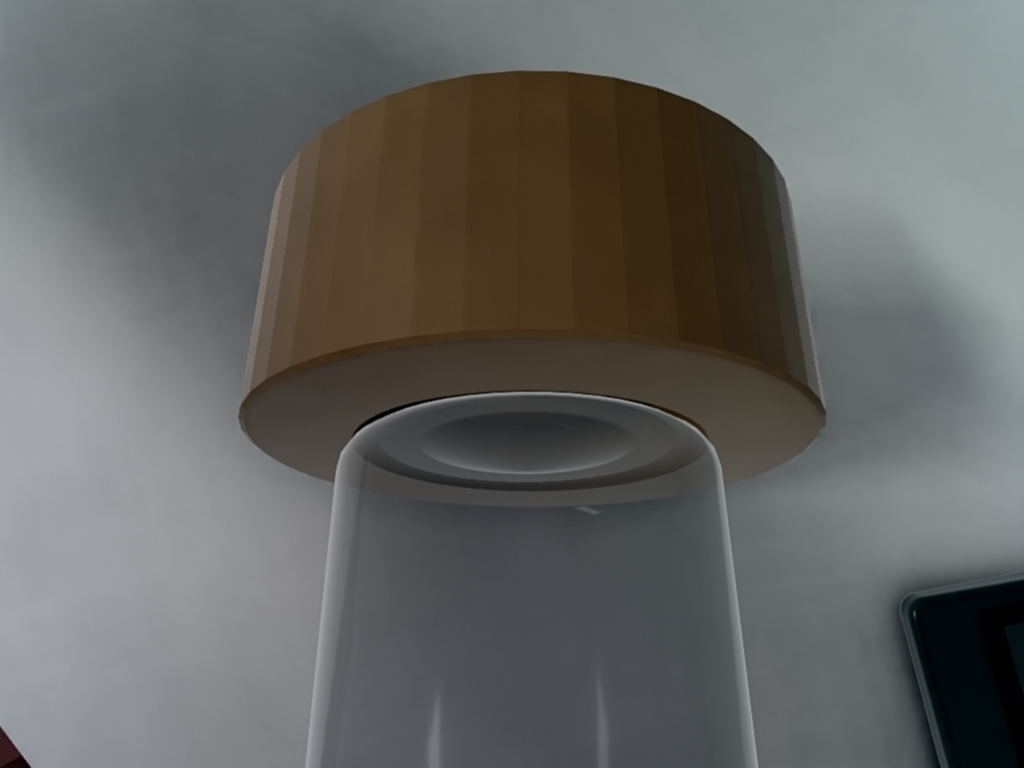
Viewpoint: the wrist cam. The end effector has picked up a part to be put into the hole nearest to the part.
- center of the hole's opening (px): (529, 452)
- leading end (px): (527, 447)
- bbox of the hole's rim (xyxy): [352, 390, 709, 491]
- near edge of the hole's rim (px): (529, 390)
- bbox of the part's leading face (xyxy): [355, 384, 702, 486]
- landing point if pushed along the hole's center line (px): (527, 439)
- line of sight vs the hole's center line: 74°

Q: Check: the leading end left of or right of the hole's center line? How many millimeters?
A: left, 0.4 mm

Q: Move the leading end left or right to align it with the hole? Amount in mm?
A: right, 0.4 mm
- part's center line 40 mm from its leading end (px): (529, 707)
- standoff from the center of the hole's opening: 1.3 mm

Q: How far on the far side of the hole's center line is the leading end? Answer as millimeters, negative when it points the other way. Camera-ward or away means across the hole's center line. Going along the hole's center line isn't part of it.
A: -8.0
